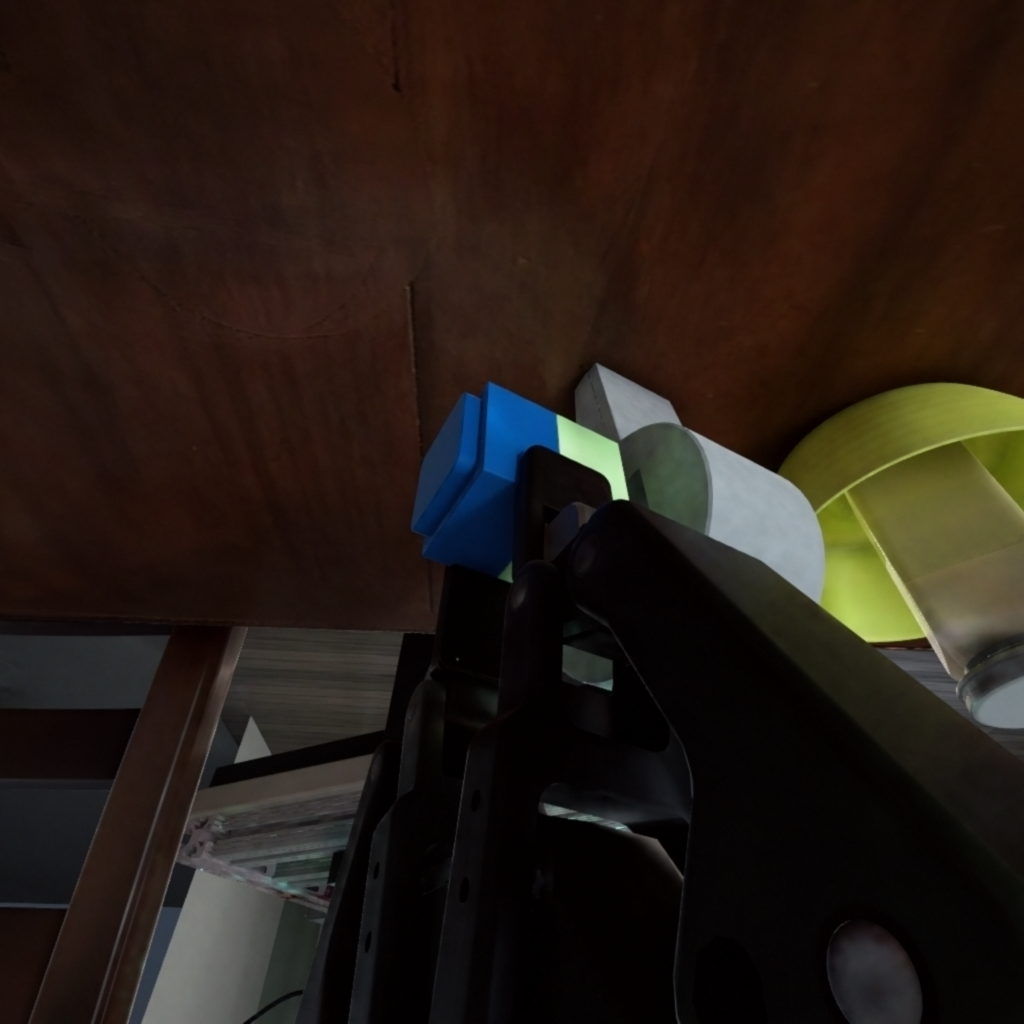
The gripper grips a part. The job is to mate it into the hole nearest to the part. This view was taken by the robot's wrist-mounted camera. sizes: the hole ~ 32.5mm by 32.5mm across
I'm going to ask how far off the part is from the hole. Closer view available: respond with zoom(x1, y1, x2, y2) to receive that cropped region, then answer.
zoom(400, 300, 850, 750)
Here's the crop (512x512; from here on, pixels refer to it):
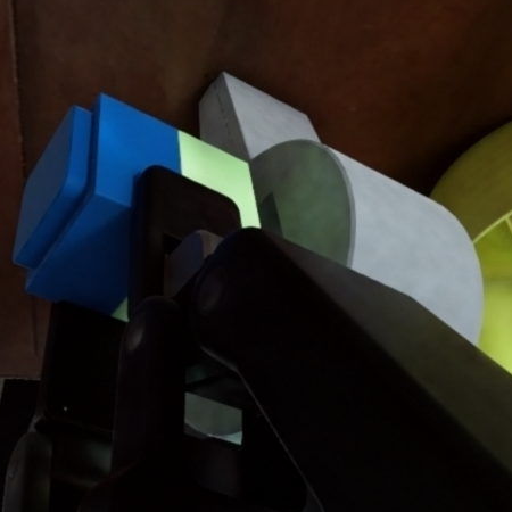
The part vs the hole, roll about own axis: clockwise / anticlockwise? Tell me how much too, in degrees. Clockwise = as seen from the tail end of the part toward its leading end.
Clockwise, 1°
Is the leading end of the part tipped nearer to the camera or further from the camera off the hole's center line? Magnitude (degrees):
Further, 1°
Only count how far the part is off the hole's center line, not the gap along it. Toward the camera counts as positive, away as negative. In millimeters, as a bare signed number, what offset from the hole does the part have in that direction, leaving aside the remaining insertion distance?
2.8
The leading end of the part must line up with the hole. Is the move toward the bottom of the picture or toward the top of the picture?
Down
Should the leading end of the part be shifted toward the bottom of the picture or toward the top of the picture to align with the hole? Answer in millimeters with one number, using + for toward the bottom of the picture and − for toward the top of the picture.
3.4
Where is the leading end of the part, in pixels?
(214, 253)
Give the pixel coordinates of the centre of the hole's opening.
(240, 280)
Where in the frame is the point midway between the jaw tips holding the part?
(141, 239)
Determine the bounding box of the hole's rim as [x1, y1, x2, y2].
[198, 190, 297, 371]
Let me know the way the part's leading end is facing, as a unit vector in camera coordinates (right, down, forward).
[0.87, 0.34, 0.35]
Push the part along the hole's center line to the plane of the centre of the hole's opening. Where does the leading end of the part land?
(251, 268)
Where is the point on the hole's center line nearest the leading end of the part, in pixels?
(204, 265)
